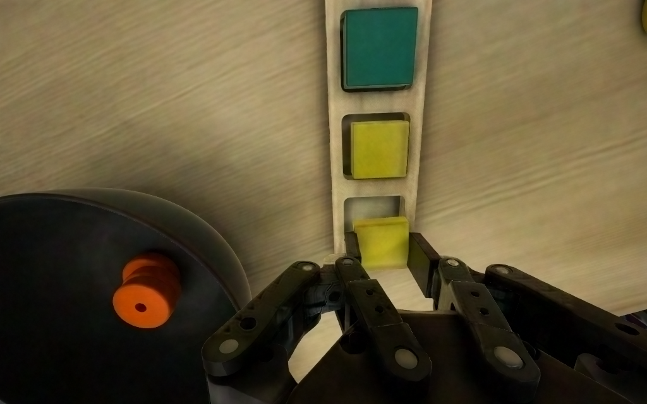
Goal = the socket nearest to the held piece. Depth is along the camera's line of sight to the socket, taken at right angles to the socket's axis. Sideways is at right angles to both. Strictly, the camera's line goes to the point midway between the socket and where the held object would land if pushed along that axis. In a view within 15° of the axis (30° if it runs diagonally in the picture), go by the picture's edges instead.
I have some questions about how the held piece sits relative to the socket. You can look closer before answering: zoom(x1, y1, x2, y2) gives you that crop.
zoom(310, 150, 450, 290)
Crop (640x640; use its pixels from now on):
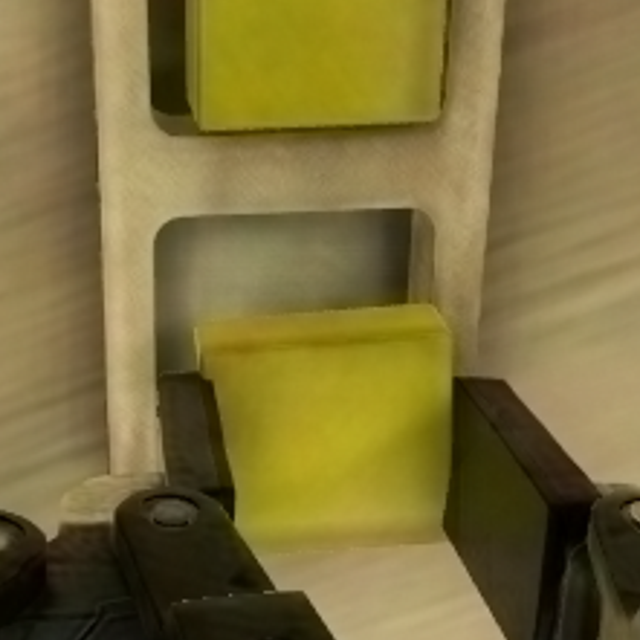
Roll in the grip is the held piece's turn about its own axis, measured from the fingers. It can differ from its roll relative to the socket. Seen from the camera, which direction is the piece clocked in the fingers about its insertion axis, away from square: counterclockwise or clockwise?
counterclockwise
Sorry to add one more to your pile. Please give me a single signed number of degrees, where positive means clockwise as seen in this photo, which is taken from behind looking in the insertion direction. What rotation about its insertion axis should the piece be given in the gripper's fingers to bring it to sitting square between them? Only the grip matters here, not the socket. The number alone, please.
6
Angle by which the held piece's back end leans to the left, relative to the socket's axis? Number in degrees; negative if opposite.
2
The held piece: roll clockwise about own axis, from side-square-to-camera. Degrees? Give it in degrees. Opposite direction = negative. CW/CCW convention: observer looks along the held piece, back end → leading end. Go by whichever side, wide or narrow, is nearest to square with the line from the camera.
14
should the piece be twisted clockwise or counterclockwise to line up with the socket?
clockwise
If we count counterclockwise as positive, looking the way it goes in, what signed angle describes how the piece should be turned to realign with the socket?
-3°
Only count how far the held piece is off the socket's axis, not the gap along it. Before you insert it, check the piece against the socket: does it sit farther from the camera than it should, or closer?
Farther
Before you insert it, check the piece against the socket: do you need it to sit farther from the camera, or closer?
Closer
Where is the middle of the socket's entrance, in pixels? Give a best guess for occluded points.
(291,340)
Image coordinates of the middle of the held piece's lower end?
(316,412)
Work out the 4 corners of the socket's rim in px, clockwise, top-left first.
(151,217), (437,206), (421,455), (156,464)
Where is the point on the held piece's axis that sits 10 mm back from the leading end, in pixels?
(328,448)
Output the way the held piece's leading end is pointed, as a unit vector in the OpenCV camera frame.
[0.03, -0.35, 0.94]
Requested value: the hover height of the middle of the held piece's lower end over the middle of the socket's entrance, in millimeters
7.0
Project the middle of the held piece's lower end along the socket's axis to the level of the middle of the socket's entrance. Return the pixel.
(307,389)
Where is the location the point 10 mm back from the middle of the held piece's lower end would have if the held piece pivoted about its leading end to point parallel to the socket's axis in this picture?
(330,448)
